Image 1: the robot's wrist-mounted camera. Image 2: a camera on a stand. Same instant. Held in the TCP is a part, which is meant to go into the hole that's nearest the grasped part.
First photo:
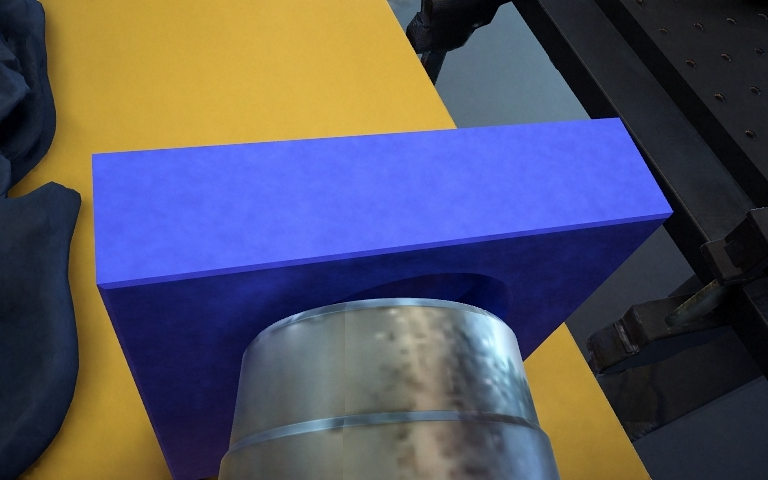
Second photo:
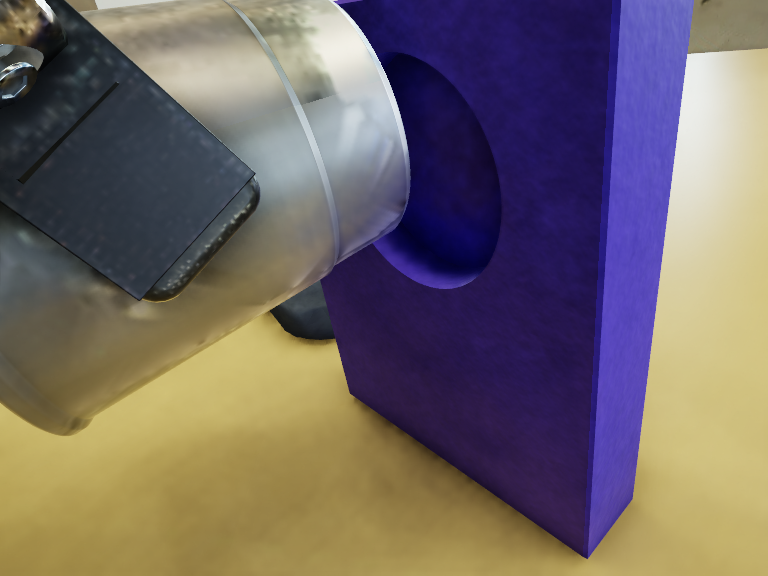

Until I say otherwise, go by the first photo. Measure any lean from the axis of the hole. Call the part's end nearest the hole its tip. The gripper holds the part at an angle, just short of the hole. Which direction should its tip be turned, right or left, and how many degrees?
Left, 11 degrees
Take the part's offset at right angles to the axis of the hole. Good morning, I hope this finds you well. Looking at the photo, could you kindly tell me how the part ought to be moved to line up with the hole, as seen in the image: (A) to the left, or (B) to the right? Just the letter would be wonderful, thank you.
B
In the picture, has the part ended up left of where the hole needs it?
Yes
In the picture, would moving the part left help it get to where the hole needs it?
No
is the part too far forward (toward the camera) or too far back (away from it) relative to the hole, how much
too far forward, 16.3 mm
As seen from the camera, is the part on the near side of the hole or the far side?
near
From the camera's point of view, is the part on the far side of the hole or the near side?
The near side
